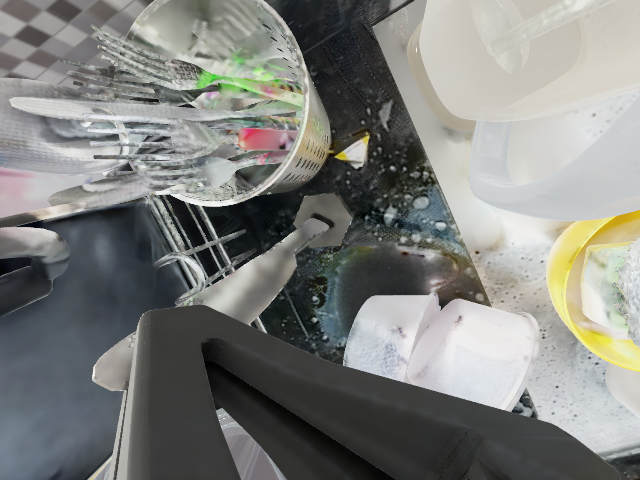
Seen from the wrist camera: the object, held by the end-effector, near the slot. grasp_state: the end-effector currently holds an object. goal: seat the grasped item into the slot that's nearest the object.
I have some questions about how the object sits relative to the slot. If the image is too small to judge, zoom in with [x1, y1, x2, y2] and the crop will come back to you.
[270, 190, 370, 290]
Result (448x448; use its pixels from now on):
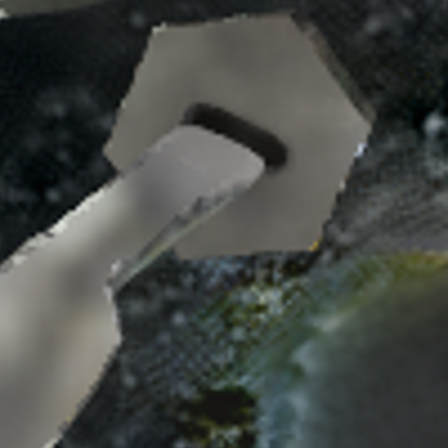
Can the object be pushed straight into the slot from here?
Yes. It's lined up and straight, so guide it straight in.
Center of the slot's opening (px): (234, 140)
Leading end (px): (226, 144)
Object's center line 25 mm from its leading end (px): (204, 164)
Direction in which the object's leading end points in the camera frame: [0.16, -0.20, 0.97]
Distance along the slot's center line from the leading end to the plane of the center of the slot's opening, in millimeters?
Unclear from nearly end-on: about 3 to 30 mm. A look from the side would settle it.
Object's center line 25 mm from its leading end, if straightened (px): (205, 162)
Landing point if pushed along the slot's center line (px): (240, 133)
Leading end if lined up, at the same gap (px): (220, 151)
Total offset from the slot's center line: 1.8 mm
